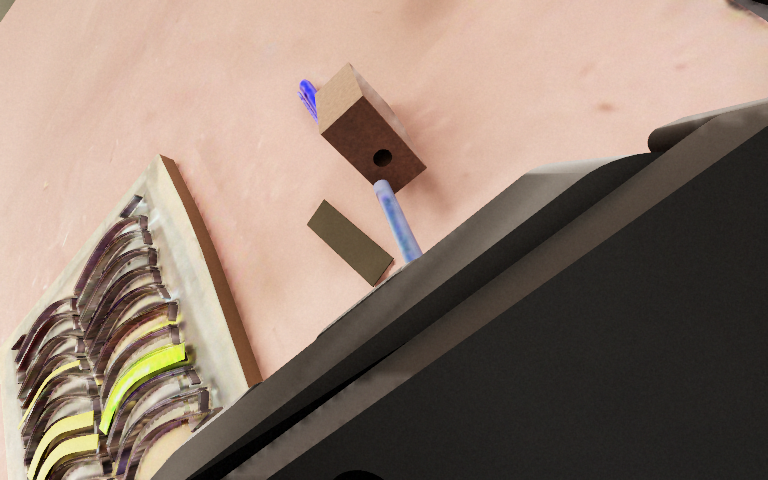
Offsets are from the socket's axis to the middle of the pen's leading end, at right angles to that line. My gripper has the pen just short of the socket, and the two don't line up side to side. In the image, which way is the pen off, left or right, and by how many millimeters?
Left, 5 mm

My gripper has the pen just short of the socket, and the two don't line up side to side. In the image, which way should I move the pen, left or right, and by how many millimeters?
Right, 5 mm

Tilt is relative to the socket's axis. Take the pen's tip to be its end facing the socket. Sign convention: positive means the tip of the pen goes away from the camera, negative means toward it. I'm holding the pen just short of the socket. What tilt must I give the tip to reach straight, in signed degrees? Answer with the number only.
11

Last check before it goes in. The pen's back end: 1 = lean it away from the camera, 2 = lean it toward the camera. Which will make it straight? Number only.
2

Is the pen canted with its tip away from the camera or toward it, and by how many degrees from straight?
Tip toward the camera, 11°

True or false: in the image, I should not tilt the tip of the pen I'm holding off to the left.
True

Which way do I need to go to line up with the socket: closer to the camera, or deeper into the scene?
Closer to the camera.

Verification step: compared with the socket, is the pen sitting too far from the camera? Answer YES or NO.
YES
